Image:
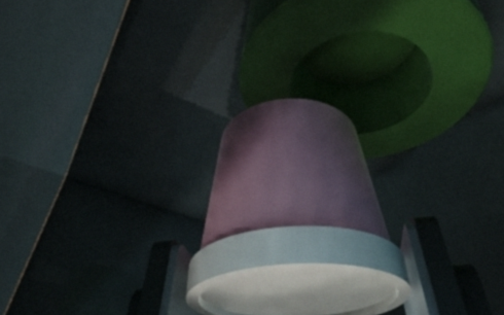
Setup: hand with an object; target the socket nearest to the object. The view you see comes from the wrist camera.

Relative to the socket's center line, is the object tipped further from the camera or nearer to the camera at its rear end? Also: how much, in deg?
further, 1.4 degrees
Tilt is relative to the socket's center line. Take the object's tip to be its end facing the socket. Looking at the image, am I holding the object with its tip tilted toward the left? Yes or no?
Yes
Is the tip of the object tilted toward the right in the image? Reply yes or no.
no
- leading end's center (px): [288, 145]
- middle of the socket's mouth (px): [358, 89]
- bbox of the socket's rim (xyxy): [290, 31, 432, 133]
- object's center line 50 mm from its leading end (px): [297, 302]
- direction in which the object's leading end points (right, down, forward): [-0.02, -0.82, 0.57]
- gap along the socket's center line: 27 mm
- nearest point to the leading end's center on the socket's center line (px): [364, 148]
